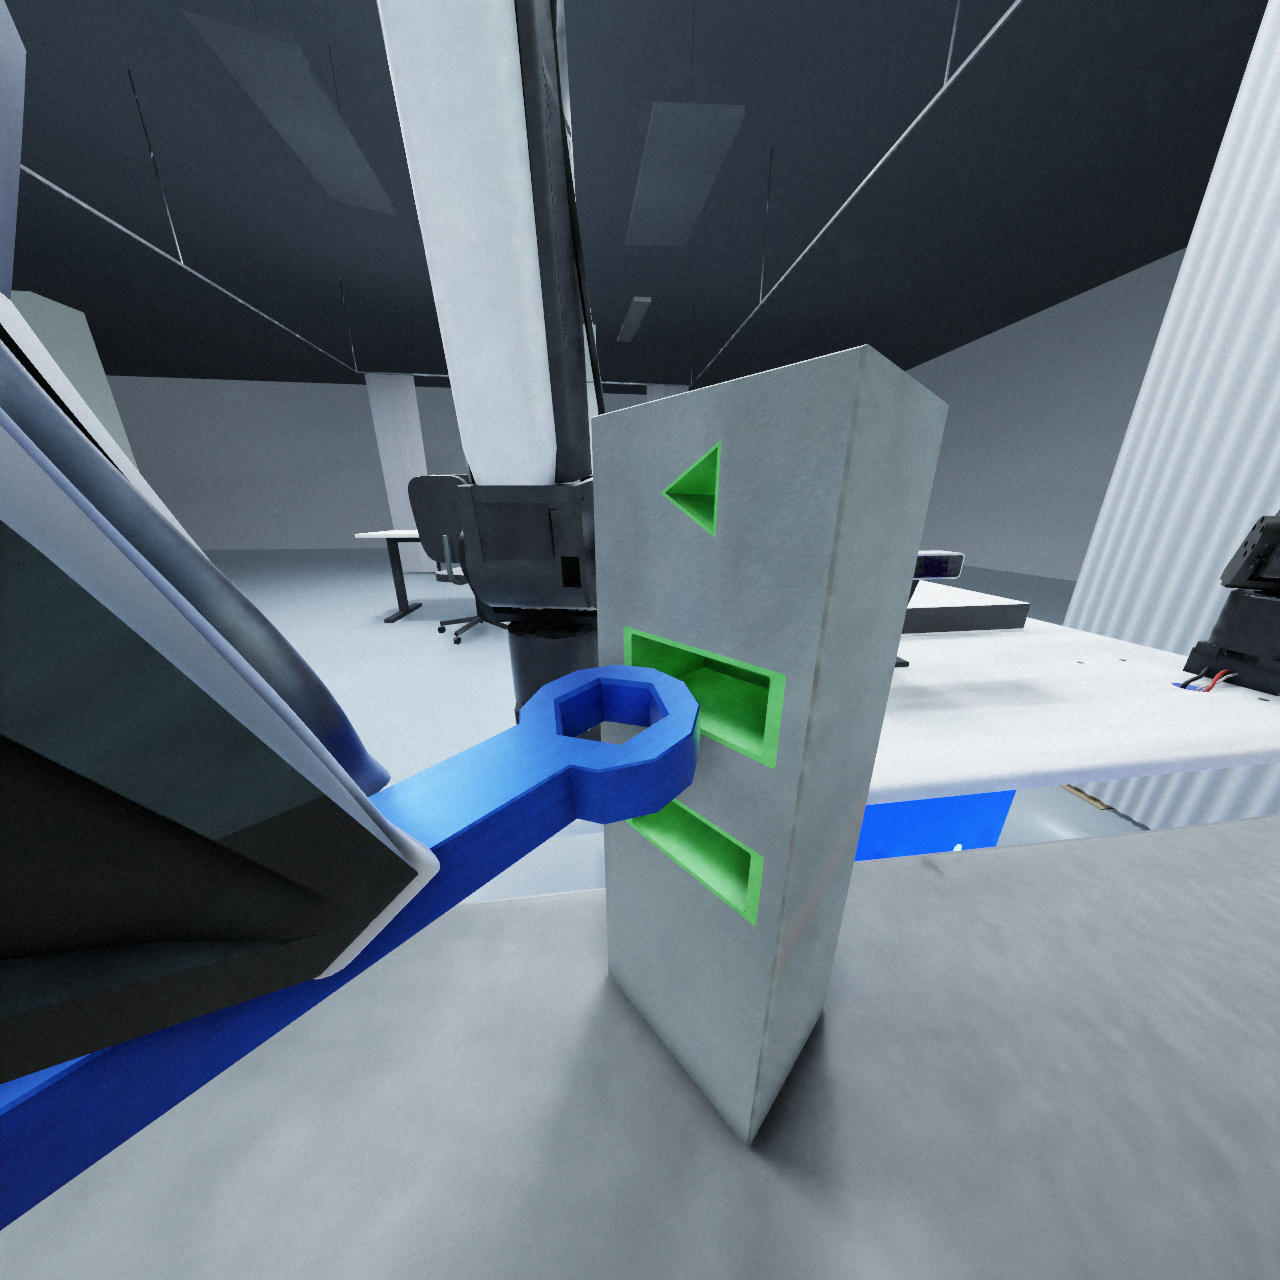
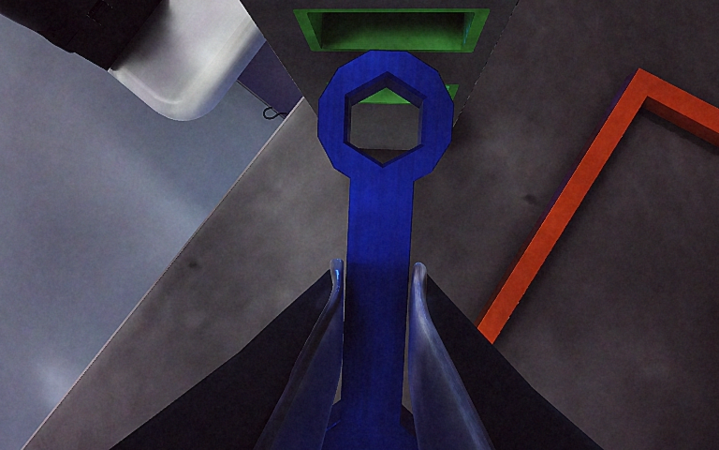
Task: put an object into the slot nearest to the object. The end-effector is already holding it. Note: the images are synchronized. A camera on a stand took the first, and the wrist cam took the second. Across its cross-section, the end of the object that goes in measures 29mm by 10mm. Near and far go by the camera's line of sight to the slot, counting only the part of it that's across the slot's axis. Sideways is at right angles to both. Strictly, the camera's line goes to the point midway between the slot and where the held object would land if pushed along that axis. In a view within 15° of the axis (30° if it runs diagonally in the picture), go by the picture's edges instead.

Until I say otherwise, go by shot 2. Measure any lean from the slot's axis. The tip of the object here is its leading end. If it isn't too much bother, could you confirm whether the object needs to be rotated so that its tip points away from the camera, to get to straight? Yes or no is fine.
Yes
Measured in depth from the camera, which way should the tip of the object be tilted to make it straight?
Away from the camera
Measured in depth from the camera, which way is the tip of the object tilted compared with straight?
Toward the camera
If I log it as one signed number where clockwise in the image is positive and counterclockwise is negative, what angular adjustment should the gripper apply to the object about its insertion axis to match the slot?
-3°
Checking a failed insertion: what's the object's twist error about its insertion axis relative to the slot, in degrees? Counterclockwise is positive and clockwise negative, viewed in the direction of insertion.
-3°
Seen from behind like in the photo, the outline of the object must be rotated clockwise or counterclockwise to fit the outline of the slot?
counterclockwise
